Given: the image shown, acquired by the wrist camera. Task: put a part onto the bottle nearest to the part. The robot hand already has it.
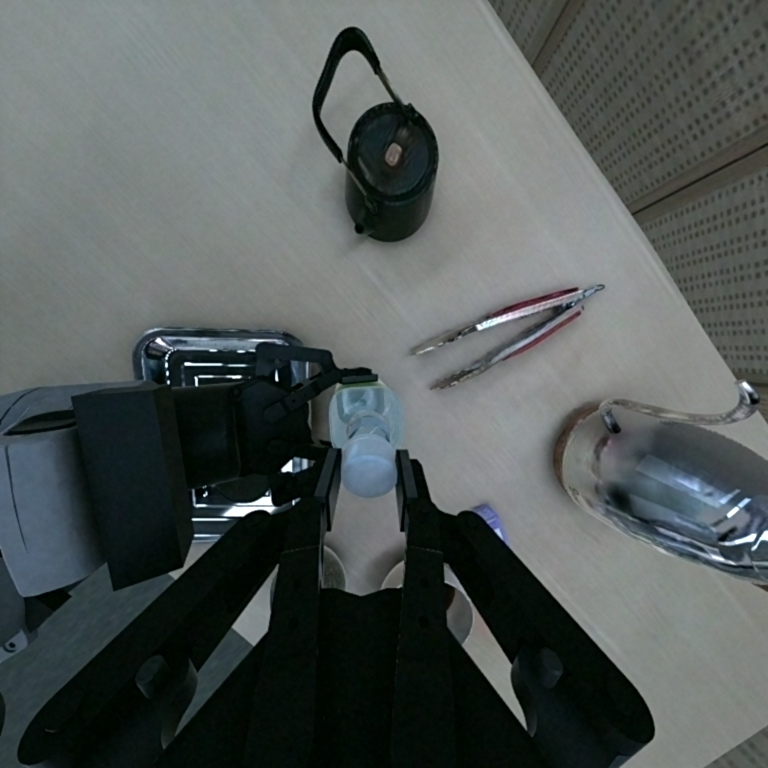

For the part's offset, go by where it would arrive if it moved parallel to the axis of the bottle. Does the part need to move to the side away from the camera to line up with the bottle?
No
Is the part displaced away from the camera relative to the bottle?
Yes
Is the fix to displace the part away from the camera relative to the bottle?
No
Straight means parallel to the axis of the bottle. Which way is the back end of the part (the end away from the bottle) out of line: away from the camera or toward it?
Away from the camera
